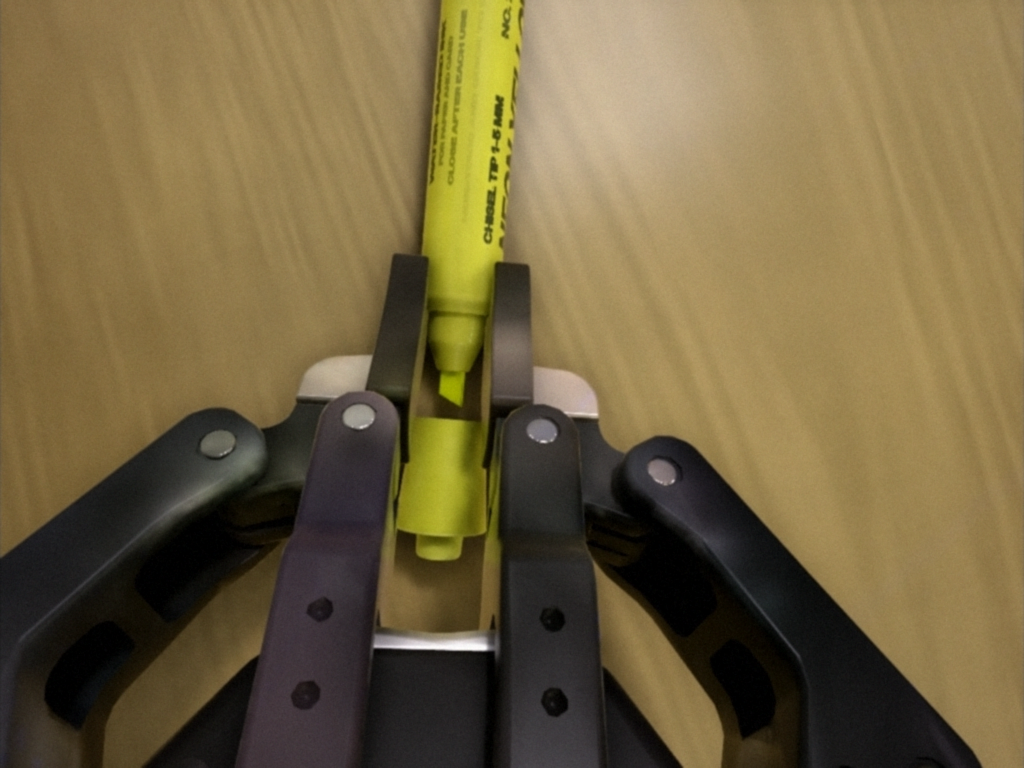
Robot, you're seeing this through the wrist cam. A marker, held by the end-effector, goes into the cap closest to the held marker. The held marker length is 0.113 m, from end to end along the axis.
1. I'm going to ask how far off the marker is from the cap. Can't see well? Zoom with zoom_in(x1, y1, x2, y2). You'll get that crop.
zoom_in(340, 270, 560, 490)
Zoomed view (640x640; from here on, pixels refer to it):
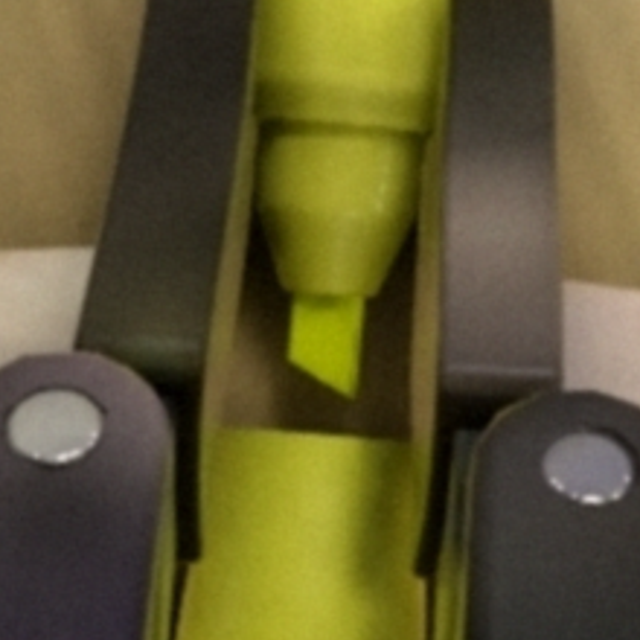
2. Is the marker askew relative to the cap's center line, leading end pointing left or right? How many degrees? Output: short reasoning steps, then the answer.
Leading end at (333, 395)
20 mm back along its center line: (356, 122)
If it were straight, that would be at (356, 126)
The difference has a component of 1.1 px left
At about 13.71 px/mm, that's 1.1 / 13.71 = 0.1 mm
Its rear end leans asin(0.1 / 20) = 0° that way
Final answer: 0°
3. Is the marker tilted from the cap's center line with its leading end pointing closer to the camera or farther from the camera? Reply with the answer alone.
Farther
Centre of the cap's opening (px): (319, 435)
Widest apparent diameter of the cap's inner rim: 183 px
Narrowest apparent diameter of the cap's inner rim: 2 px
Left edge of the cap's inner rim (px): (227, 428)
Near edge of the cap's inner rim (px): (319, 435)
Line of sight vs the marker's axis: 84°
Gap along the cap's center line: 3.0 mm
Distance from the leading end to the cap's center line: 3.4 mm
